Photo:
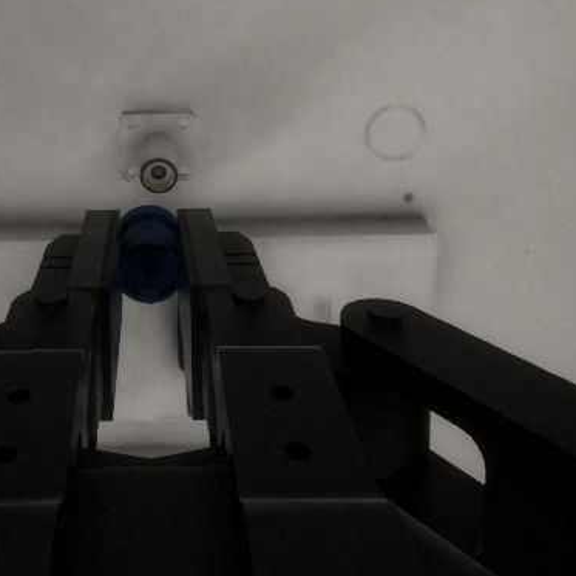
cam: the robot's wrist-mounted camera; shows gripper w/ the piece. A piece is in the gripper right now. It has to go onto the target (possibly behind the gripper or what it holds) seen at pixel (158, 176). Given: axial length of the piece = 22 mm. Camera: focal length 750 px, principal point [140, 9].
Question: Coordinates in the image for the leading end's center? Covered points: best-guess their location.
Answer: [148, 234]

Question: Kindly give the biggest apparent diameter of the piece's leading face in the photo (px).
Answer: 67 px

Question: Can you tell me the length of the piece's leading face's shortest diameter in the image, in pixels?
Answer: 61 px

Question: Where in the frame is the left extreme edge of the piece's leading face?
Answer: [115, 235]

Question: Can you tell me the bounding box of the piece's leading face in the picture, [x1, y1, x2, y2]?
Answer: [115, 203, 182, 264]

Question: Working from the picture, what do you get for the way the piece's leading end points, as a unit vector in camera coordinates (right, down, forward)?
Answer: [0.00, -0.22, 0.98]

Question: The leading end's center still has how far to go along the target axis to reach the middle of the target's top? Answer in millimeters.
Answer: 7.2 mm

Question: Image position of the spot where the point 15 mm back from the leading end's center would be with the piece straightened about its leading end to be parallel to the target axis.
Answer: [149, 275]

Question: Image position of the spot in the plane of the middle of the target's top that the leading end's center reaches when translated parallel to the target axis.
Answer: [148, 217]

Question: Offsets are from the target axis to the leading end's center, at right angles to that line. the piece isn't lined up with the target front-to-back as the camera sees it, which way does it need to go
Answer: forward, toward the camera

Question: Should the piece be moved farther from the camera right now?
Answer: No

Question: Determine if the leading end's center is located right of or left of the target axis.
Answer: left
